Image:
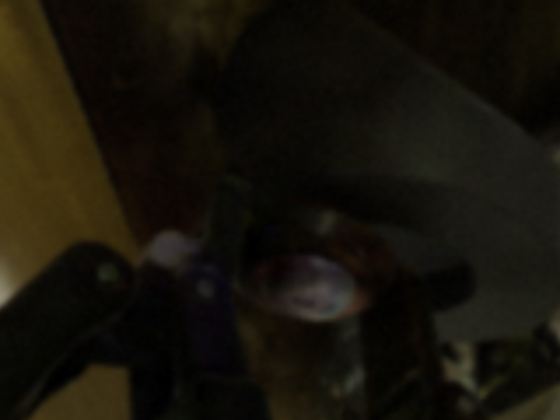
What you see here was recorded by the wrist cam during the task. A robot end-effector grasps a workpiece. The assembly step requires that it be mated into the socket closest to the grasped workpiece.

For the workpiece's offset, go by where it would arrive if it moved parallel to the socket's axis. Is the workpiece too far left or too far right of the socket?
left
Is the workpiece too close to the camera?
Yes.
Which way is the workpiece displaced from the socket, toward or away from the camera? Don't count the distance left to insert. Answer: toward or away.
toward
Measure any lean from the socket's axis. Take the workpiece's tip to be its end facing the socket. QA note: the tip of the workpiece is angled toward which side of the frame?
Left
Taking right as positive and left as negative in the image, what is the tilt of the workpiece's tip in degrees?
-4°
